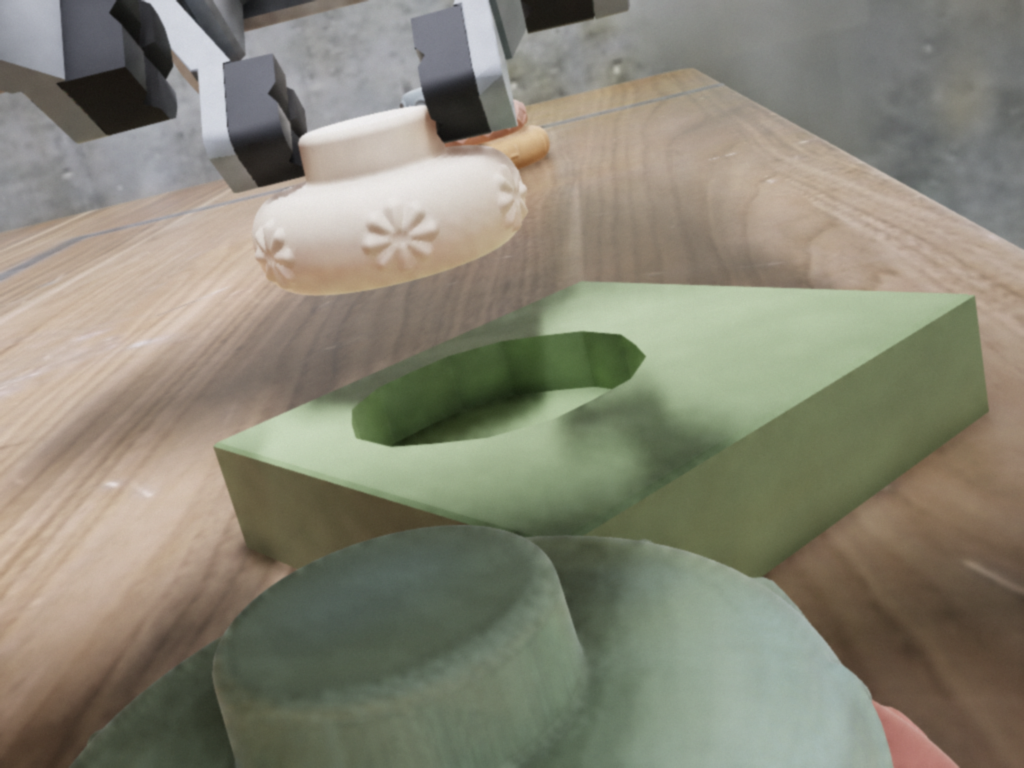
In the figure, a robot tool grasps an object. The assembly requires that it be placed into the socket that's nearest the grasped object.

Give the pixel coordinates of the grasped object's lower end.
[401, 261]
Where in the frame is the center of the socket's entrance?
[495, 383]
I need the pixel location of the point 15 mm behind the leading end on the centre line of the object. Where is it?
[381, 184]
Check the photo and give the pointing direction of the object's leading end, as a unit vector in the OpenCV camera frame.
[0.22, 0.93, 0.31]
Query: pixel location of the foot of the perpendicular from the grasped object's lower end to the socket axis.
[465, 269]
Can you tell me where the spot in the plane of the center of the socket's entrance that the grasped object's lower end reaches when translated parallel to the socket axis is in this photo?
[429, 365]
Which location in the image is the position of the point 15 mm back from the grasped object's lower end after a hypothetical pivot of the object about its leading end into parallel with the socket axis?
[380, 184]
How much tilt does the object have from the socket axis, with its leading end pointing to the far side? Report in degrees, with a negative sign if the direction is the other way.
1
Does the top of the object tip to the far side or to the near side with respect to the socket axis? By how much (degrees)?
1° to the near side
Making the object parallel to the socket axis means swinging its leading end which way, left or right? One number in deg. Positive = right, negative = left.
1
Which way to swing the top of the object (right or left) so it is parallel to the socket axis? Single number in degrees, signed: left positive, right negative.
1
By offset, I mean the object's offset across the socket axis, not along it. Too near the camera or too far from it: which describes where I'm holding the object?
Too far from it.
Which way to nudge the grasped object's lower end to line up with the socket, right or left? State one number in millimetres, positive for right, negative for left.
11.0
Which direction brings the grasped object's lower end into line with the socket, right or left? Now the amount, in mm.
11.0 mm right
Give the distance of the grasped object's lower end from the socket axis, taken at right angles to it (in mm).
25.7
